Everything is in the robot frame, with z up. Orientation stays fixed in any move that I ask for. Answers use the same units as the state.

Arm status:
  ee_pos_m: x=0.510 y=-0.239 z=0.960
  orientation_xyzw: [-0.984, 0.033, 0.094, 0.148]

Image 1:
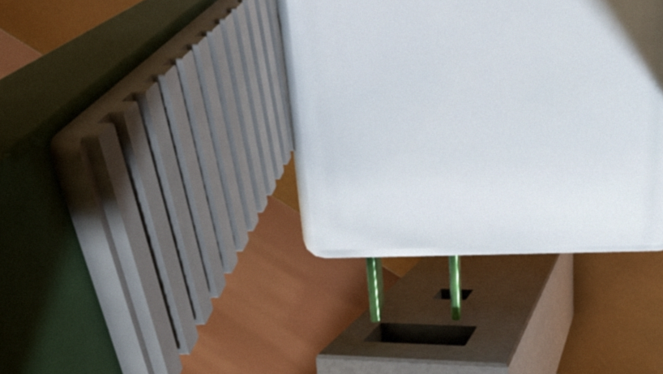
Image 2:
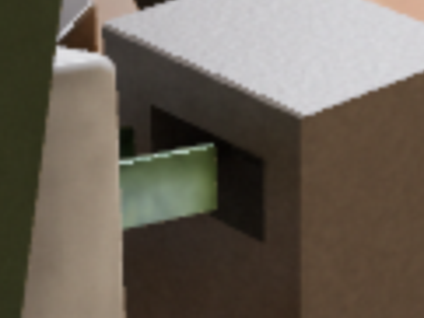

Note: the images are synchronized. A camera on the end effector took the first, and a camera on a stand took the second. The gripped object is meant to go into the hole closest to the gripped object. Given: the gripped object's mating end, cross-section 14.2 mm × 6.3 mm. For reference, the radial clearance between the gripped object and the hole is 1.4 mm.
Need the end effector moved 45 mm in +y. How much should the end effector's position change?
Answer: x=0.000 y=0.045 z=0.000

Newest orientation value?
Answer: [-0.984, 0.033, 0.094, 0.148]
